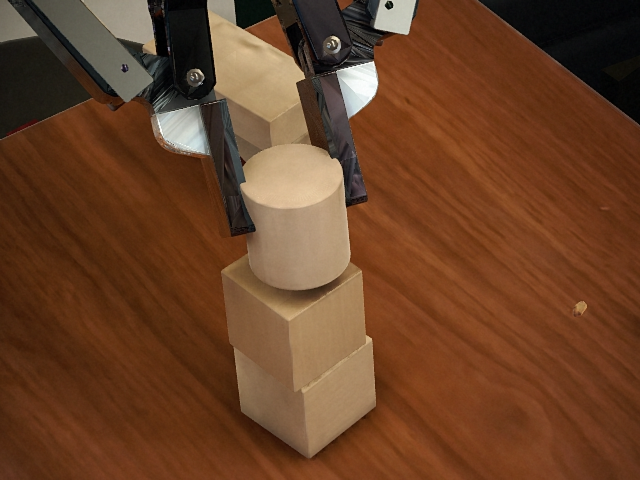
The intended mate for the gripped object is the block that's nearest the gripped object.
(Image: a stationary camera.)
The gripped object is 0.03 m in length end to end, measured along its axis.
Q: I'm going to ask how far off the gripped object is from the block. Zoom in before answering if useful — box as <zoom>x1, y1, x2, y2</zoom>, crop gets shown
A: <zoom>140, 140, 450, 450</zoom>
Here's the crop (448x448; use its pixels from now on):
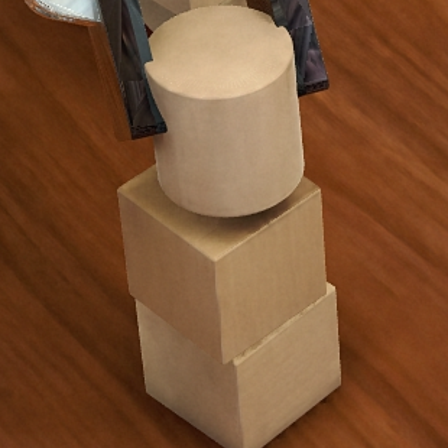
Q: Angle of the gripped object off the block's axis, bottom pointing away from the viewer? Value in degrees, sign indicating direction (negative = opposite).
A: -3
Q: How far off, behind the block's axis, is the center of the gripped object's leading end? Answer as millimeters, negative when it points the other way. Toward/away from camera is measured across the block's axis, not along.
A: -1.6
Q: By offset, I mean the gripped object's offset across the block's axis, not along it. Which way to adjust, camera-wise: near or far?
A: Far.
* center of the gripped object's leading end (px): [231, 170]
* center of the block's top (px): [218, 187]
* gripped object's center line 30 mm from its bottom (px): [218, 49]
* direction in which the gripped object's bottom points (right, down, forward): [0.07, 0.77, 0.64]
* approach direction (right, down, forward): [0.05, 0.74, 0.67]
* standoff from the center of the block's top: 5.6 mm
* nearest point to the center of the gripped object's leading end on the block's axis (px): [216, 166]
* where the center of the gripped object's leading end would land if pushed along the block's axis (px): [232, 191]
